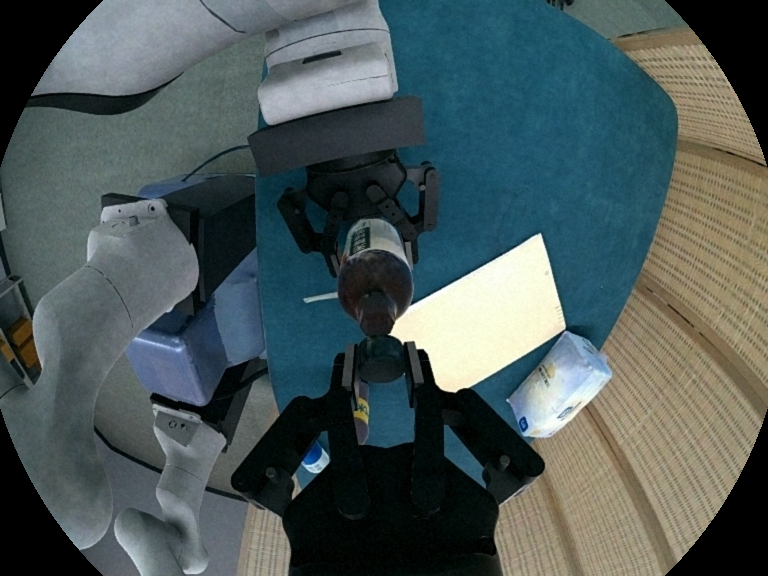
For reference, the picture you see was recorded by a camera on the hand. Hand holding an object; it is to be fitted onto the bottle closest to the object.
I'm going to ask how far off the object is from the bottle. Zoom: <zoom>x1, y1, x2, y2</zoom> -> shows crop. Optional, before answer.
<zoom>330, 290, 430, 390</zoom>
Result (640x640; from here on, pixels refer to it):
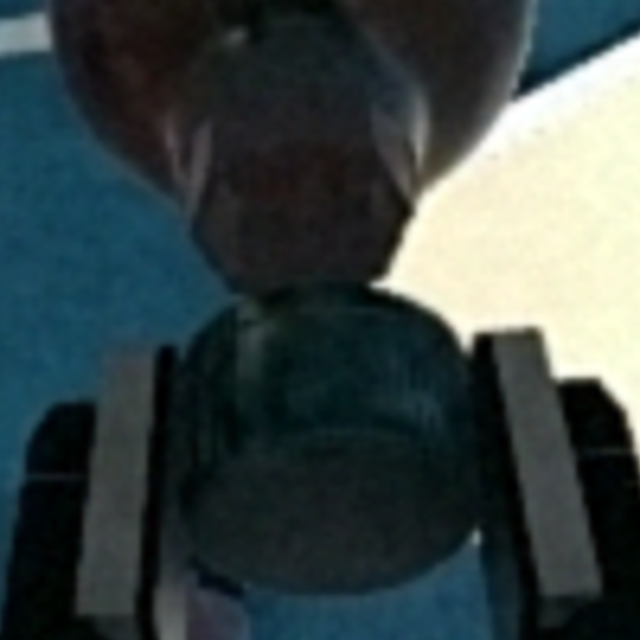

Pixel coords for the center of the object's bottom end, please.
(323, 375)

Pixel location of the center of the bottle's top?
(299, 224)

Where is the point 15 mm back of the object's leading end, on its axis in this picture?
(331, 494)

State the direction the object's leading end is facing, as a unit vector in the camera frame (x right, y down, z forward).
[-0.06, -0.63, 0.77]

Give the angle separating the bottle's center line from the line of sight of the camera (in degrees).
37 degrees

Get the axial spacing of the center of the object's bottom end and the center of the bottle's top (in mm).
15 mm

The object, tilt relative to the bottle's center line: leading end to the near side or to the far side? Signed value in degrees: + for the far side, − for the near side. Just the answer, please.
-10

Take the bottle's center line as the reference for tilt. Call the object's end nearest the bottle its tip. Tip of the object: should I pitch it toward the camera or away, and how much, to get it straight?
Away, 10°

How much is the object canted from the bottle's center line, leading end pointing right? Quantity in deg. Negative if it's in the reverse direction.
0

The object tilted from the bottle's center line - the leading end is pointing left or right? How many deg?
0 degrees

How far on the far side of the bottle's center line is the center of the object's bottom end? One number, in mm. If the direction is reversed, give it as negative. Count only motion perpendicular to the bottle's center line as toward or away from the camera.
8
